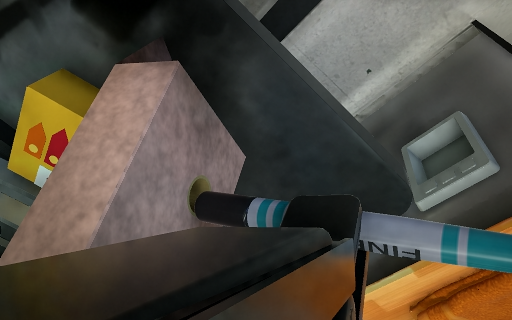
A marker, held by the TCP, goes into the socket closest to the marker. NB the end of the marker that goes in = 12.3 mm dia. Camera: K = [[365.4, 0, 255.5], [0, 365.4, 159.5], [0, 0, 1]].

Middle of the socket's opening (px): (199, 195)
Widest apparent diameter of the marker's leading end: 31 px
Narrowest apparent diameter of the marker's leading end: 20 px
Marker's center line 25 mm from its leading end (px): (254, 213)

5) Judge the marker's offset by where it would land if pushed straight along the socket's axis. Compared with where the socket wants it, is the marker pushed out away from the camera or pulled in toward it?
Pulled in

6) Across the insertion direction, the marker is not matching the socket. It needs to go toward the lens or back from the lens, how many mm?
Back from the lens, 4.2 mm.
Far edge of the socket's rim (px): (209, 197)
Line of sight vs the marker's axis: 48.5 deg
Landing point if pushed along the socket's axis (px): (192, 204)
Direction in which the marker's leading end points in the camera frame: [-0.83, -0.04, 0.56]
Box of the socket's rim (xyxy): [189, 178, 209, 213]
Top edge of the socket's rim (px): (202, 178)

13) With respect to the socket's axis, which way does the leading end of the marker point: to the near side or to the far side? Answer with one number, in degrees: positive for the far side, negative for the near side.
8.7

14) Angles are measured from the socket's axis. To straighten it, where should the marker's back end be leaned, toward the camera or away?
It should be leaned away from the camera.
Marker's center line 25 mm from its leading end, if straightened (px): (259, 214)
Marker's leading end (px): (203, 205)
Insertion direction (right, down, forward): [-0.90, -0.07, 0.43]
